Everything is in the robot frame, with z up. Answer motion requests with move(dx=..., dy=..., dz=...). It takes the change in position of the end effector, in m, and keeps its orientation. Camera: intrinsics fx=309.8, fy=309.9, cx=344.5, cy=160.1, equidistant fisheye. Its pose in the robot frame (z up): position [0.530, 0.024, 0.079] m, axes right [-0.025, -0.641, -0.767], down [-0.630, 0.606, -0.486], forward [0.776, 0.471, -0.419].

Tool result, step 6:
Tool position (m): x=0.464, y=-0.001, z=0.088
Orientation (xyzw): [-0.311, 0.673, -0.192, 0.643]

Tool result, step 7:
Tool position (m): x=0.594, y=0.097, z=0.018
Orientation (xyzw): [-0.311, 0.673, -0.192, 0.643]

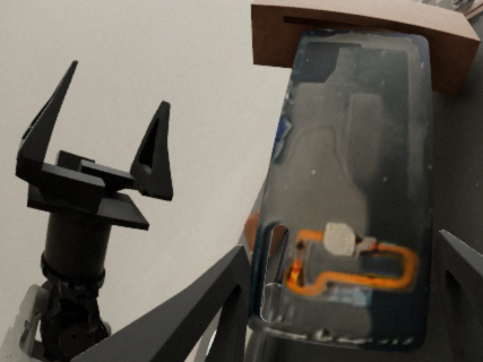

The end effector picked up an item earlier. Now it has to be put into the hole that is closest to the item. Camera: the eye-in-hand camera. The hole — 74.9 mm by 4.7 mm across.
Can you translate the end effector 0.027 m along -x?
move(dx=-0.027, dy=0.000, dz=0.000)
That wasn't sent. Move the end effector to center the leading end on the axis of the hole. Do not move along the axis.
move(dx=0.001, dy=0.006, dz=0.009)
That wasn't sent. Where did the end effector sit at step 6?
x=0.464, y=-0.001, z=0.088
